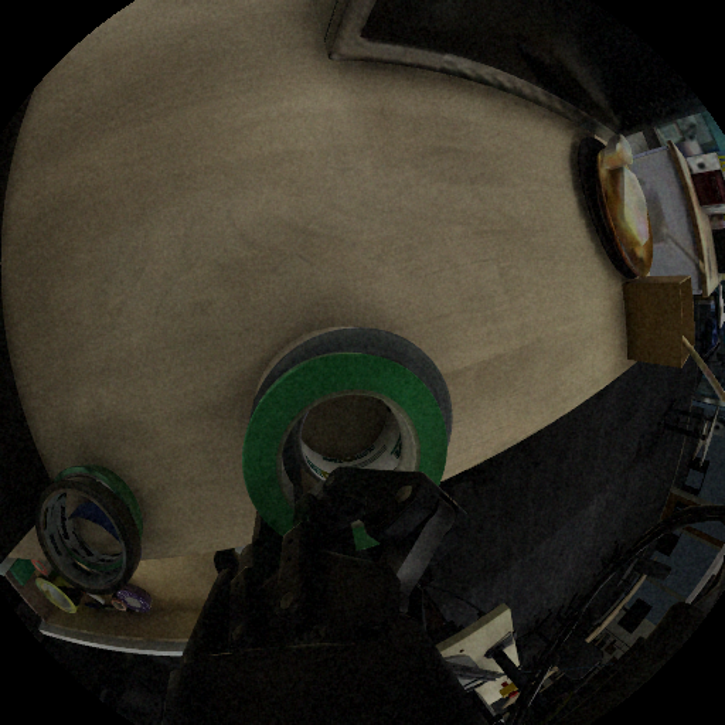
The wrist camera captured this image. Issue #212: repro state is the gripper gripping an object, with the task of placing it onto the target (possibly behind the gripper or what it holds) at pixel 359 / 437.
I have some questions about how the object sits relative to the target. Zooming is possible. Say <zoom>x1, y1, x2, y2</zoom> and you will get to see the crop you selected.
<zoom>120, 200, 540, 620</zoom>
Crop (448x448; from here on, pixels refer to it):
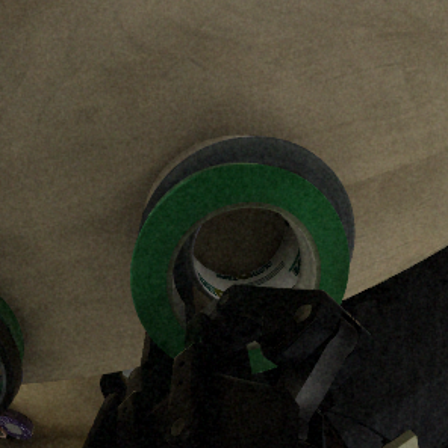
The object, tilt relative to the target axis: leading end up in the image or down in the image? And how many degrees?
down, 4.6°
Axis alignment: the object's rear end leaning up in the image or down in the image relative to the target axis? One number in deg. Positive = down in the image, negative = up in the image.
-4.6
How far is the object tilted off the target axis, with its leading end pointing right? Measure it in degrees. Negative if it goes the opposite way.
2.2
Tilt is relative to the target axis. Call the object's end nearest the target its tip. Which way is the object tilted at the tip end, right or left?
Right
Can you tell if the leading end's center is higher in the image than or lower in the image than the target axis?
lower
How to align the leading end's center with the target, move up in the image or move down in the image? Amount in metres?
up, 0.0034 m
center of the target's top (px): (255, 253)
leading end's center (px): (238, 266)
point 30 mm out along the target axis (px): (271, 274)
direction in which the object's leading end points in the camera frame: [-0.25, -0.04, 0.97]
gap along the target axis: 0.0081 m
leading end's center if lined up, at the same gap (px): (259, 258)
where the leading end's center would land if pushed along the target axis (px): (235, 261)
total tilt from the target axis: 5.1°
